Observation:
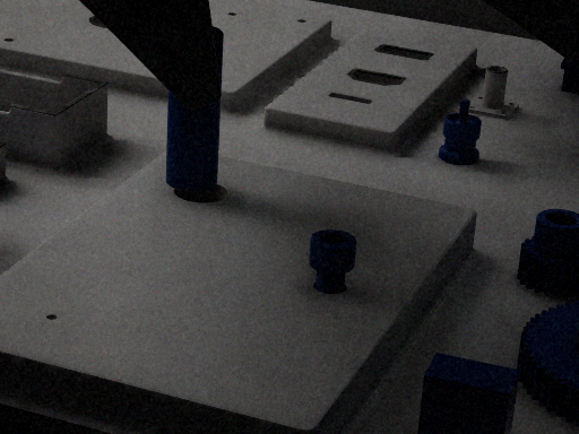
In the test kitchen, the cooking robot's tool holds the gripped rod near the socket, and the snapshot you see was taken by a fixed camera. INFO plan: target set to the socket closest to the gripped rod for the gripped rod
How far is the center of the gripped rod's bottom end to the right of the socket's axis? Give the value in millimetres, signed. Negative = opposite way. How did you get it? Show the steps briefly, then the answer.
Bottom at [191, 182], socket at [201, 191]
Gap along the axis ≈ 2.7 mm
Pushed straight in, it lands at [191, 190]
Its miss has a component of 10.2 px left
Scale that way ≈ 3.21 px/mm
Offset = 10.2 / 3.21 = 3.2 mm
Answer: -3.2
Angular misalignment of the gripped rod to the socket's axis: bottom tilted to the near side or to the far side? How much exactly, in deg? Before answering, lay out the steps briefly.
Bottom at [191, 182]
20 mm back along its center line: [193, 122]
If it were straight, that would be at [194, 122]
The difference has a component of 0.2 px to the near side
At about 1.15 px/mm, that's 0.2 / 1.15 = 0.2 mm
Its tail end leans asin(0.2 / 20) = 1° that way, so its bottom points to the far side
Answer: 1° to the far side
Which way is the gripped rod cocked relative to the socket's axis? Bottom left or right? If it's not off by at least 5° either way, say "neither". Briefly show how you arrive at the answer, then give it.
Bottom at [191, 182]
20 mm back along its center line: [193, 122]
If it were straight, that would be at [194, 122]
The difference has a component of 0.7 px left
At about 3.27 px/mm, that's 0.7 / 3.27 = 0.2 mm
Its tail end leans asin(0.2 / 20) = 1° that way, so its bottom points right
Answer: neither
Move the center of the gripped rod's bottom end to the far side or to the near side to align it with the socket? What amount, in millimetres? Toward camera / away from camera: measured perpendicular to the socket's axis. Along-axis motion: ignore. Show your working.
Bottom at [191, 182], socket at [201, 191]
Gap along the axis ≈ 2.7 mm
Pushed straight in, it lands at [191, 190]
Its miss has a component of 0.8 px to the far side
Scale that way ≈ 1.25 px/mm
Offset = 0.8 / 1.25 = 0.6 mm
Answer: 0.6 mm to the near side
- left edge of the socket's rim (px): [174, 190]
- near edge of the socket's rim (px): [200, 202]
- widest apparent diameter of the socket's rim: 54 px
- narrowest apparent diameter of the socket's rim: 21 px
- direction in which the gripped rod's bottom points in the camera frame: [-0.06, 0.91, 0.41]
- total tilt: 1°
